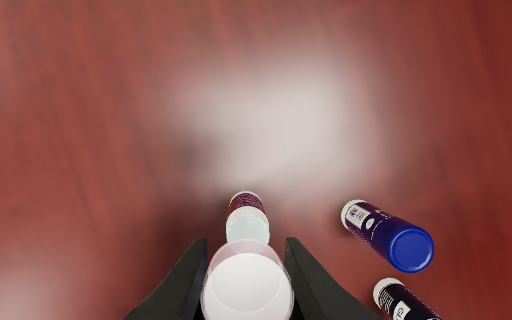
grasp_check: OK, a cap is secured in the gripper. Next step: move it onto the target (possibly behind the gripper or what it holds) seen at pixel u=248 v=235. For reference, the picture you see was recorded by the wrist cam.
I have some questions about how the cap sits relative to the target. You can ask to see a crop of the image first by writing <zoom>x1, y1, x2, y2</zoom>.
<zoom>140, 120, 340, 320</zoom>
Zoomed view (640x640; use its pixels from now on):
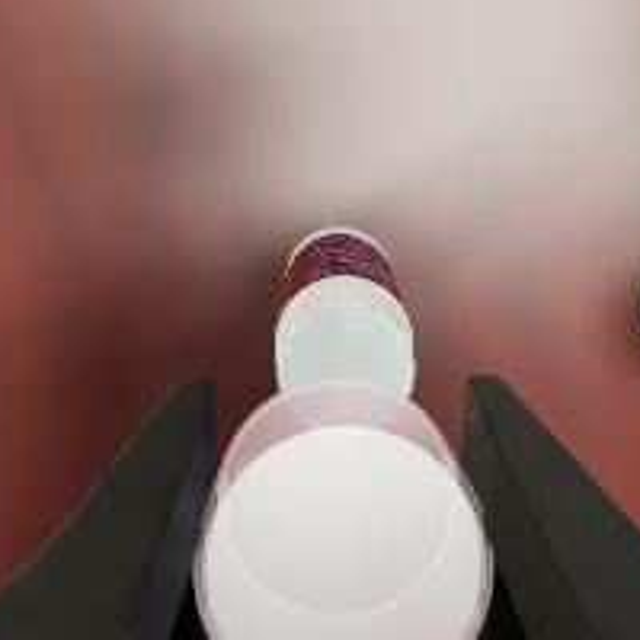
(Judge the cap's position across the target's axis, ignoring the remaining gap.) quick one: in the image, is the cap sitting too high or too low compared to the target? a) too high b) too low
a
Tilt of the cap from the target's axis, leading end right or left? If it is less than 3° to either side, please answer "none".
none
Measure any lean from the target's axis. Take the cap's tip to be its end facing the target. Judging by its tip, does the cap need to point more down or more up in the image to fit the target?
up
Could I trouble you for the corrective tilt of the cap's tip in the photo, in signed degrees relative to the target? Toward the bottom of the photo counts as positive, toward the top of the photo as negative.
-6°
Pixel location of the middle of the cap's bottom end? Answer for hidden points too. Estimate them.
[338, 499]
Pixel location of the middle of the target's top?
[345, 370]
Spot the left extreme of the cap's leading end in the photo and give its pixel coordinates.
[216, 501]
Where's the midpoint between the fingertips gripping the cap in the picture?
[339, 423]
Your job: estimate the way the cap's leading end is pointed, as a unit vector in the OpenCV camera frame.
[-0.05, 0.06, 1.00]
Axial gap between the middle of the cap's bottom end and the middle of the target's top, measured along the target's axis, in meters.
Unclear when looking along the axis: about 0.069 to 0.091 m. A side view would help.
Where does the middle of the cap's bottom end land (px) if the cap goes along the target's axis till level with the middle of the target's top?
[332, 342]
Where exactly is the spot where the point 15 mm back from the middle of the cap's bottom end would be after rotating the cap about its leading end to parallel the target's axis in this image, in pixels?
[340, 556]
